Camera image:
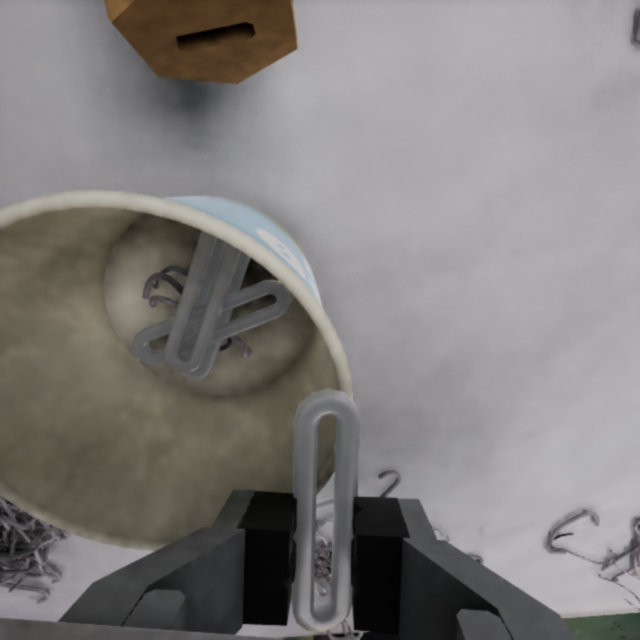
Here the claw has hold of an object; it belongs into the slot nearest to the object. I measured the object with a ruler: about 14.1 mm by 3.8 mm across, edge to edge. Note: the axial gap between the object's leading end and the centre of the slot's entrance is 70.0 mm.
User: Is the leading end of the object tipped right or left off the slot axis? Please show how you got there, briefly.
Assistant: Leading end at (328, 390)
50 mm back along its center line: (322, 591)
If it were straight, that would be at (366, 602)
The difference has a component of 41.5 px left
At about 4.38 px/mm, that's 41.5 / 4.38 = 9.5 mm
Its back end leans asin(9.5 / 50) = 11° that way, so its leading end points right
So: right
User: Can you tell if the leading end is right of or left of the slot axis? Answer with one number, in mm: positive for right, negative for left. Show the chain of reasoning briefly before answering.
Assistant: Leading end at (328, 390), slot at (215, 37)
Gap along the axis ≈ 70.0 mm
Pushed straight in, it lands at (263, 28)
Its miss has a component of 49.4 px right
Scale that way ≈ 5.45 px/mm
Offset = 49.4 / 5.45 = 9.1 mm
So: 9.1
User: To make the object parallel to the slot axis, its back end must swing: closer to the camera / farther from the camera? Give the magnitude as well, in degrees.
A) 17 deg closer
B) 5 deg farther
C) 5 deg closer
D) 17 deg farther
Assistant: C
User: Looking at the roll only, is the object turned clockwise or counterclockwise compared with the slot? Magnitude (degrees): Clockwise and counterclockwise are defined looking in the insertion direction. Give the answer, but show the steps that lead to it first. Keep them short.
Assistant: Across its leading end, its midline runs from (308, 391) to (347, 389)
Matched to the slot, that would run from (308, 389) to (348, 390)
So it's rolled about 9° clockwise
So: clockwise, 9 deg
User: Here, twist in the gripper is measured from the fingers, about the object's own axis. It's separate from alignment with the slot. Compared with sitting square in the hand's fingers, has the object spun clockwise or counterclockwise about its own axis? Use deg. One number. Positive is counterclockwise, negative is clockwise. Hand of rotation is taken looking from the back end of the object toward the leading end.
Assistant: -11
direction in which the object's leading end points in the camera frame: [0.02, -0.98, -0.19]
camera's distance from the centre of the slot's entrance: 8.8 cm
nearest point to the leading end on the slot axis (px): (285, 397)
